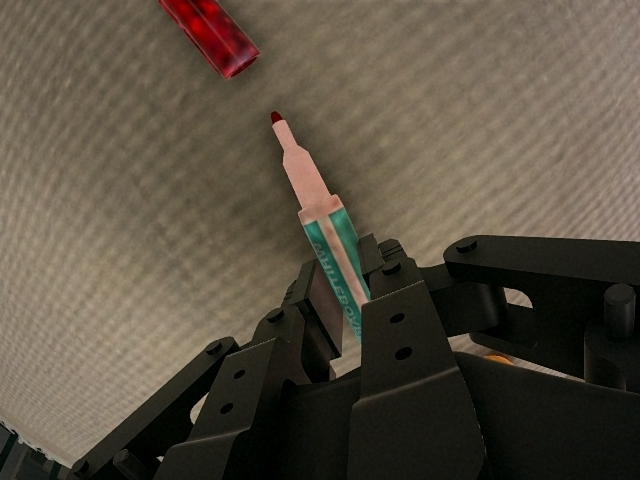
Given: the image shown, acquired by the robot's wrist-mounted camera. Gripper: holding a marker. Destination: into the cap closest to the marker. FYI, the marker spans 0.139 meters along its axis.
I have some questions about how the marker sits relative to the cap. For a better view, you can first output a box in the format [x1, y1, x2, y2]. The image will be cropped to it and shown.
[190, 20, 370, 200]
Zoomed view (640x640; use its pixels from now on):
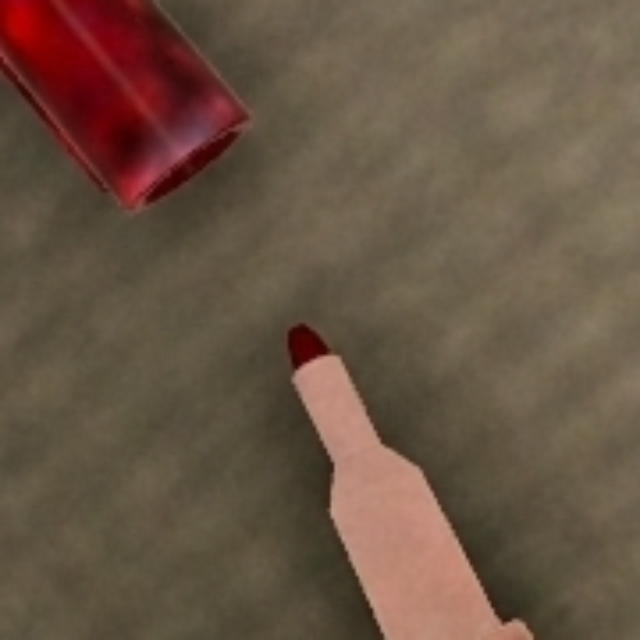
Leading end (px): (296, 328)
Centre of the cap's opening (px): (192, 167)
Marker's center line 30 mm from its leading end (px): (422, 588)
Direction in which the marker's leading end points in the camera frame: [-0.43, -0.90, -0.12]
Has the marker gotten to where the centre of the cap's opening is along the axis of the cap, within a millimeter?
No
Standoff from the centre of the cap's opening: 19.7 mm
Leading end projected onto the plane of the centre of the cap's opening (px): (179, 182)
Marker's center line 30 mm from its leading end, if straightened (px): (467, 549)
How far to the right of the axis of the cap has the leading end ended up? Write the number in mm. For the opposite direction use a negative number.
-1.9
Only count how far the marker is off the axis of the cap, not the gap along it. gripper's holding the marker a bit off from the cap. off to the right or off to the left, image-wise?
to the left
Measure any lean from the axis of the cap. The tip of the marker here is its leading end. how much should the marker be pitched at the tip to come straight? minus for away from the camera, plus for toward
+18°
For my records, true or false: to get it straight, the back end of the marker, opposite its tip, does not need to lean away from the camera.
False
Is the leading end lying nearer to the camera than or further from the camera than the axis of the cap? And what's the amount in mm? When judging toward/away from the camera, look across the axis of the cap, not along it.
Unclear from this view: somewhere between 1.0 mm nearer and 10.0 mm further. A closer look or another angle would help.
